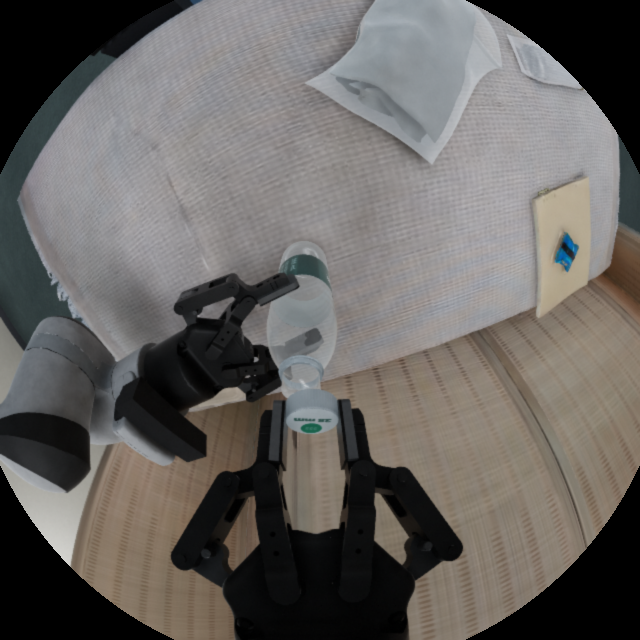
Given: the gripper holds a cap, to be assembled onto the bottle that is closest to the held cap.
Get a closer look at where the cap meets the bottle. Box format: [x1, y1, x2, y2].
[250, 350, 350, 450]
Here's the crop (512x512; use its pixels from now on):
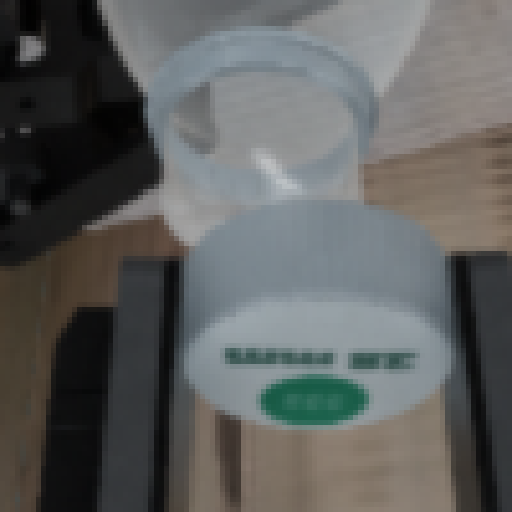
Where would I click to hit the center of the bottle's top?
x=261, y=208
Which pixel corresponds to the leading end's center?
x=315, y=276
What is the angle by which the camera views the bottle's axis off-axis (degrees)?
52.0°
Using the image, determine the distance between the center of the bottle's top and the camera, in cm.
16.2 cm
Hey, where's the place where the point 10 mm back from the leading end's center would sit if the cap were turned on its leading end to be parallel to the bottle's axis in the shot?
x=317, y=348
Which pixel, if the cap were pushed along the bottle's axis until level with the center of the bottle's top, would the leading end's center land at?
x=313, y=176
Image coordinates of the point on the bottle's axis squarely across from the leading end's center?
x=260, y=306
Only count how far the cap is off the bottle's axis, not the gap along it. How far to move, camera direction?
6.5 mm away from the camera.
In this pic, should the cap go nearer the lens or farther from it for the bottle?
Farther
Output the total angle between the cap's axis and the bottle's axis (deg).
0.5°
